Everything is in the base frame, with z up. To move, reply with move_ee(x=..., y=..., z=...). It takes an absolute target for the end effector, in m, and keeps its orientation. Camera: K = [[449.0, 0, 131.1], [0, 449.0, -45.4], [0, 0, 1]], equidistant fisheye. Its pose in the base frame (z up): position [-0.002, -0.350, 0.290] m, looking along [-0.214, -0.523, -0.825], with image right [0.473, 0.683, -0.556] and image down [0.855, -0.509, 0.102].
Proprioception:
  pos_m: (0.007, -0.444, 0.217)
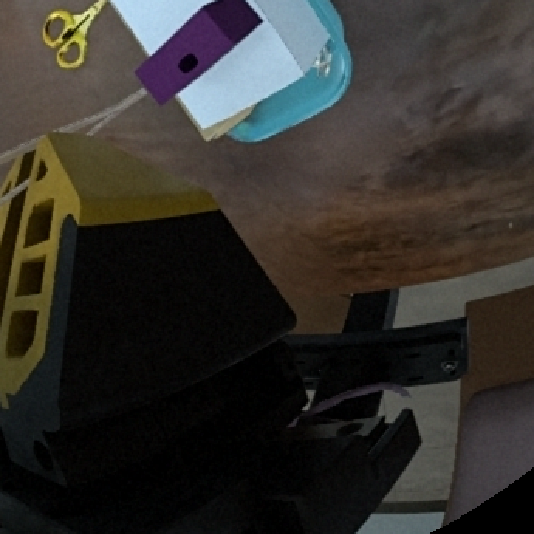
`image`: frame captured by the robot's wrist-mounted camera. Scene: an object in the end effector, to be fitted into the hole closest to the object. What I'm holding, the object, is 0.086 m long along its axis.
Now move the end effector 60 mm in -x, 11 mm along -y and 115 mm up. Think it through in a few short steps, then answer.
Now at (0.007, -0.444, 0.217)
Move by (-0.060, -0.011, 0.115)
x: 0.007 - 0.060 = -0.053
y: -0.444 - 0.011 = -0.455
z: 0.217 + 0.115 = 0.332
So: move_ee(x=-0.053, y=-0.455, z=0.332)

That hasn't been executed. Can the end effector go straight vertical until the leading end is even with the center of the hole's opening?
move_ee(x=0.007, y=-0.444, z=0.180)
